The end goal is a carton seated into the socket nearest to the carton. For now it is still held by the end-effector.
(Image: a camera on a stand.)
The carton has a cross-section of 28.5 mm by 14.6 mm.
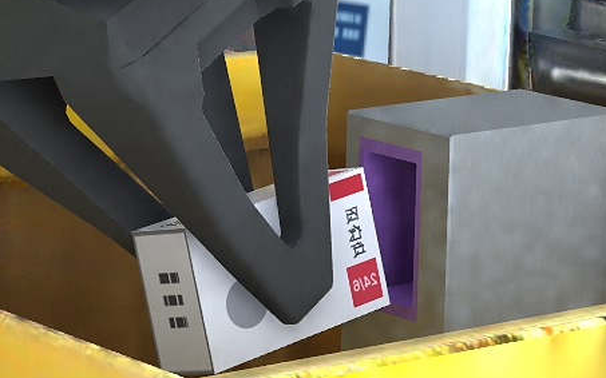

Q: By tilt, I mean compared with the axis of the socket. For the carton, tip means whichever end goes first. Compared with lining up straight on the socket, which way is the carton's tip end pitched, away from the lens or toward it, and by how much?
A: Away from the lens, 8°
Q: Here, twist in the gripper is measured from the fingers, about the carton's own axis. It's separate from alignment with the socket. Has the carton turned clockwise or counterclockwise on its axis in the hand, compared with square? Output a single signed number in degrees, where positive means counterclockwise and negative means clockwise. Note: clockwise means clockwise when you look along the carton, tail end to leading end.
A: +1
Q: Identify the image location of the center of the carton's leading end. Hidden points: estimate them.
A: (353, 236)
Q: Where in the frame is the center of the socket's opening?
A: (387, 228)
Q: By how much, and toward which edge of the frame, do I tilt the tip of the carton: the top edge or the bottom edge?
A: 8° toward the bottom edge
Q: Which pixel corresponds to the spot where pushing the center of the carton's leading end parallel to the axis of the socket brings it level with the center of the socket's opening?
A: (409, 227)
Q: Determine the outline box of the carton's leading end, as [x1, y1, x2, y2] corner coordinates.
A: [312, 165, 393, 305]
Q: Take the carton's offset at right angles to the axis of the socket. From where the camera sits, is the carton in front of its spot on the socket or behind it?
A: in front
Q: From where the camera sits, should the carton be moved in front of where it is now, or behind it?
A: behind
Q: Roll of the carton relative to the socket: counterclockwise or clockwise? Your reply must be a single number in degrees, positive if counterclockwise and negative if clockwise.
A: +12
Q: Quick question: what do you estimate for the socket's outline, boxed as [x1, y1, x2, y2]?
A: [359, 150, 416, 308]
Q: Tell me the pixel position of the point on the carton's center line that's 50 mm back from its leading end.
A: (185, 297)
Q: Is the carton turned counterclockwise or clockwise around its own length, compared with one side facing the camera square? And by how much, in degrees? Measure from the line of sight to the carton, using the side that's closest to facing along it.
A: clockwise, 12°
